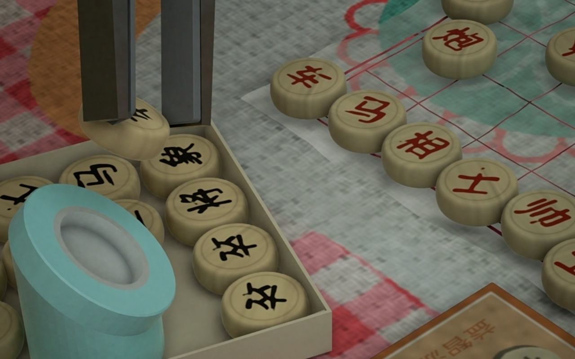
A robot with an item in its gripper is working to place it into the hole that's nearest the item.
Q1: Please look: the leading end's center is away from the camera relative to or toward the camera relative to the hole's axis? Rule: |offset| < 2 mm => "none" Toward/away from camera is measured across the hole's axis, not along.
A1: away

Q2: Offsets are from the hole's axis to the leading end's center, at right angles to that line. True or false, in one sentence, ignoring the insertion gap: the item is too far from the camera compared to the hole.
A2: True, it is too far from the camera.

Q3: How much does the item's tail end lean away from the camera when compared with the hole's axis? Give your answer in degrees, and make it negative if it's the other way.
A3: 7

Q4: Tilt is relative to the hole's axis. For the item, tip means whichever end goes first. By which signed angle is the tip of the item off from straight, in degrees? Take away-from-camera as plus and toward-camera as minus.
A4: -7°

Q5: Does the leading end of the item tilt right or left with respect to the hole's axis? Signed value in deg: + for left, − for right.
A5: -11

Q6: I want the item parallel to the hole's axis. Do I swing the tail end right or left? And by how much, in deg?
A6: 11° right
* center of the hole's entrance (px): [102, 247]
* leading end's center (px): [116, 139]
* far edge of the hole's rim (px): [117, 227]
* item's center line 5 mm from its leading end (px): [123, 126]
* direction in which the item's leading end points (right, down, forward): [-0.43, 0.83, 0.35]
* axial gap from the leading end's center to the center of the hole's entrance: 2.77 cm
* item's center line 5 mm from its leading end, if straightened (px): [125, 128]
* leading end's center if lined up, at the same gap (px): [149, 187]
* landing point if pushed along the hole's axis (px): [70, 199]
